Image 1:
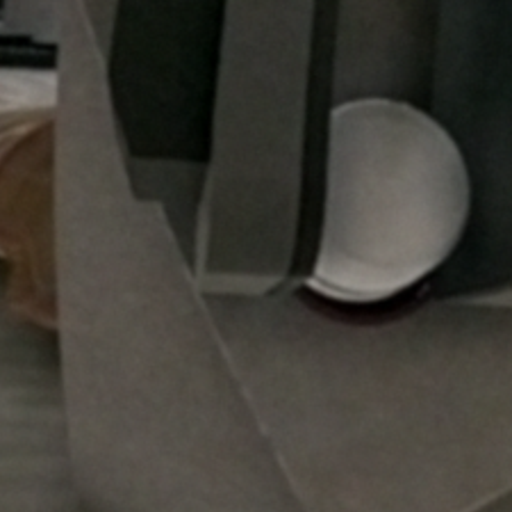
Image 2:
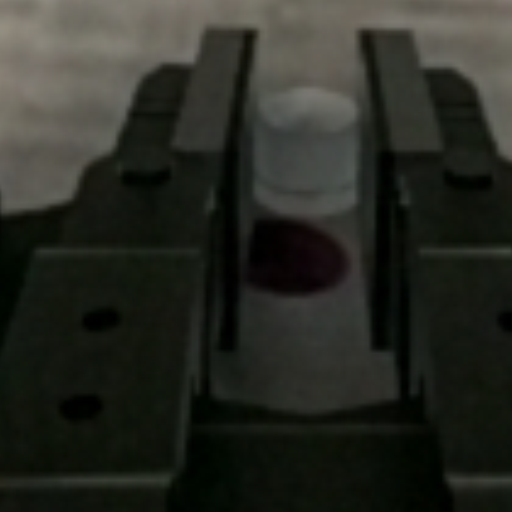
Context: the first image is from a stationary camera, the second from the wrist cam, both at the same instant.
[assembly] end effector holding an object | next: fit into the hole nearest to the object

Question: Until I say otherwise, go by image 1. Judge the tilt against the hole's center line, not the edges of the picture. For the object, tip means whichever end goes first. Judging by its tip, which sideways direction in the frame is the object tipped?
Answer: Left

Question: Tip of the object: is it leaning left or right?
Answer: Left.

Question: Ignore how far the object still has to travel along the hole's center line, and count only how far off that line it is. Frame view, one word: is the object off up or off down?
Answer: down

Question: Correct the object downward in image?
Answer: No
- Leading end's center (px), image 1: (355,213)
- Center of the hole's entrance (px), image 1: (363,234)
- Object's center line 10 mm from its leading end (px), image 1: (387,183)
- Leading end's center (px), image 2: (307,187)
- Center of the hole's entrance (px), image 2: (283,254)
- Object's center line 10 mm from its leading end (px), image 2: (309,114)
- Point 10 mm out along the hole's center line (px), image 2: (294,185)
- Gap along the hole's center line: 9.7 mm
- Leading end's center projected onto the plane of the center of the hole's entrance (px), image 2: (296,253)
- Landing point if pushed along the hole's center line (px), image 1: (345,239)

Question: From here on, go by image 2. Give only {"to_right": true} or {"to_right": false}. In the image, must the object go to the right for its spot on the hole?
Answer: {"to_right": false}

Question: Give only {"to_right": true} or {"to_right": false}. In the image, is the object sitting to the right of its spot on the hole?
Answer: {"to_right": true}
